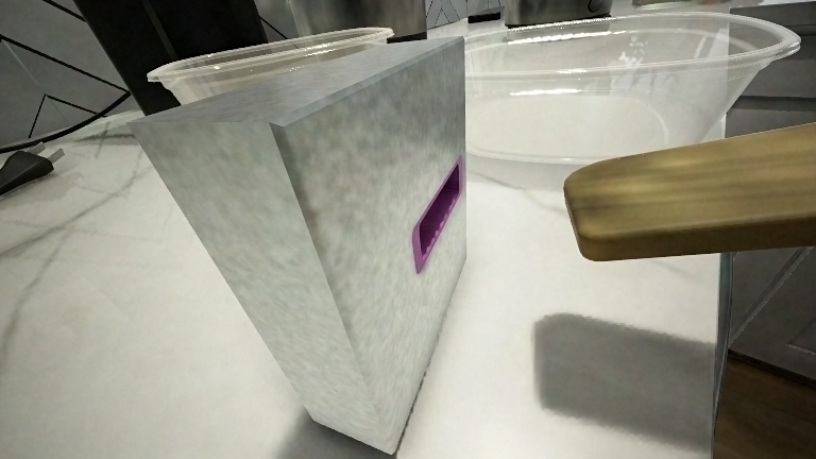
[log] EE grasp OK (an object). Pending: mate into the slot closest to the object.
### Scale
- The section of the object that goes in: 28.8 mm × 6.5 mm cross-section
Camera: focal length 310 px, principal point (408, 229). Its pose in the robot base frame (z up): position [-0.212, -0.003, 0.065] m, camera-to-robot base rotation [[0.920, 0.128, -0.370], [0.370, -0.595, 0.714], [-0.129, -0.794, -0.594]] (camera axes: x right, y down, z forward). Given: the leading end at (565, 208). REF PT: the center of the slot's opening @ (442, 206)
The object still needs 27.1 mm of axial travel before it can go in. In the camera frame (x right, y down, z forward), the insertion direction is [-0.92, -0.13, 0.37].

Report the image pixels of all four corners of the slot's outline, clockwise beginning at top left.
(458, 161), (459, 192), (422, 262), (418, 226)
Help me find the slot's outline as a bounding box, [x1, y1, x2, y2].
[418, 161, 459, 262]
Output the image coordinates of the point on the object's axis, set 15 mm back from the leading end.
(652, 197)
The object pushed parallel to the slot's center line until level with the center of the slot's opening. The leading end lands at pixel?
(443, 196)
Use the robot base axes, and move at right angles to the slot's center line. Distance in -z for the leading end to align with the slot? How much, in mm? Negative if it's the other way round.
+2.2
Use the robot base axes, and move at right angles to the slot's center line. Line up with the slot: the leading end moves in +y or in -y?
-y
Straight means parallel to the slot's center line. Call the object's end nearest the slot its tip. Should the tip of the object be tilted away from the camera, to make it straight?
No
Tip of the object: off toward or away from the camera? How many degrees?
Away, 6°
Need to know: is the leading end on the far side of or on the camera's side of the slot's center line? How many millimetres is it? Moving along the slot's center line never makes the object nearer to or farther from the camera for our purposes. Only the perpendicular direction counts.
0.5 mm to the camera's side
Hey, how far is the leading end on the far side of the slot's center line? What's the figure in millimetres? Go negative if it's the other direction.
-0.5
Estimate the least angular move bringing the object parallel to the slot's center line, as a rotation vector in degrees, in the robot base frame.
[0, 15, -3]
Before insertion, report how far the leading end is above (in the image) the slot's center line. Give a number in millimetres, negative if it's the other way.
+2.4
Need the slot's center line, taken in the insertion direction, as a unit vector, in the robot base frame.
[-1.00, 0.00, 0.00]
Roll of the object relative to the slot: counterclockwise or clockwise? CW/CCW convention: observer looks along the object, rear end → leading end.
counterclockwise
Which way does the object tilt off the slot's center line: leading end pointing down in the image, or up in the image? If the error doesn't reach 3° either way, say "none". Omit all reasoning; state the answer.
down
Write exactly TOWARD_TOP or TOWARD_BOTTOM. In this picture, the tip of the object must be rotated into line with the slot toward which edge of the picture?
TOWARD_TOP
